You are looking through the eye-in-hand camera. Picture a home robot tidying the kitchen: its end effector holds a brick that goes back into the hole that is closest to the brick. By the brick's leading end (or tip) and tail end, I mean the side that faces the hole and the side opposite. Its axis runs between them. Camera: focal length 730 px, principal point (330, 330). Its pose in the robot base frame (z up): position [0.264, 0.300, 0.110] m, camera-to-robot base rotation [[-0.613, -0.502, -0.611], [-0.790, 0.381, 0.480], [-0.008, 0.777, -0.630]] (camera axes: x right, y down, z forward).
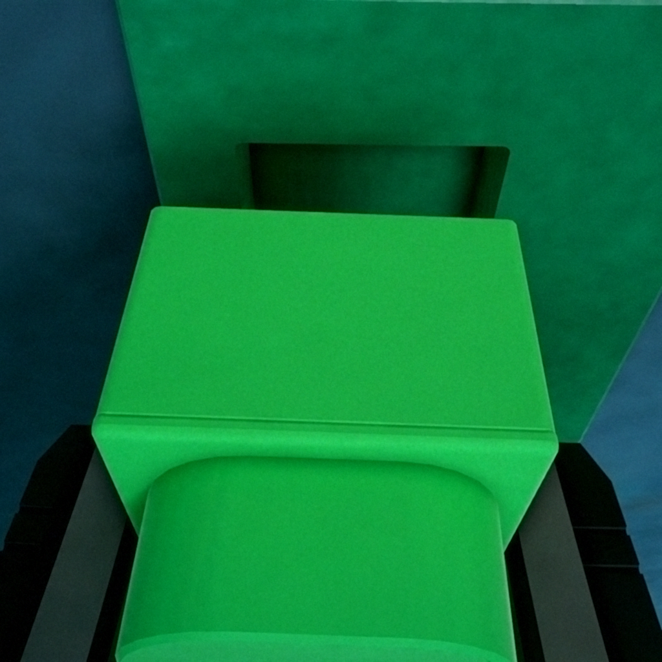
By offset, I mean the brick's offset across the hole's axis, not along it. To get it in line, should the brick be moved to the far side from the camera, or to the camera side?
To the far side from the camera, 16.2 mm.
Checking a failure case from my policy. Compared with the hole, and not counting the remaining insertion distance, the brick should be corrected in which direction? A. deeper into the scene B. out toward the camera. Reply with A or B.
A
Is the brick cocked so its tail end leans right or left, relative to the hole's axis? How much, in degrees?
Left, 1 degree
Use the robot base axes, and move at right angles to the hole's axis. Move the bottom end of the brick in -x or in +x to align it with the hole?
-x
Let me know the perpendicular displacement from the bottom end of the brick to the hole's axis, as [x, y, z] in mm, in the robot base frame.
[-15.9, 5.7, 0.0]
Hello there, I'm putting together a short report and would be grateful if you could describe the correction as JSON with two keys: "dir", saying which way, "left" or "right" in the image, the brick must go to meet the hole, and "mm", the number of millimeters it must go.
{"dir": "right", "mm": 4.9}
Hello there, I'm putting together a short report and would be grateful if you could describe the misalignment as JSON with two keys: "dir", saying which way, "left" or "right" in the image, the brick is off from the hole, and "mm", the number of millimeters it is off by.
{"dir": "left", "mm": 4.9}
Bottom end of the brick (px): (326, 410)
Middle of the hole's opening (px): (361, 315)
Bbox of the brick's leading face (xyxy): [149, 204, 518, 525]
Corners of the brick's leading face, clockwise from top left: (149, 204), (518, 218), (426, 525), (219, 518)
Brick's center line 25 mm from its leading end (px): (318, 624)
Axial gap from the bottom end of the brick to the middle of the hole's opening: 28.7 mm
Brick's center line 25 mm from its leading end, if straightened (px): (323, 624)
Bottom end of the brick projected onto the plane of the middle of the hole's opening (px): (329, 243)
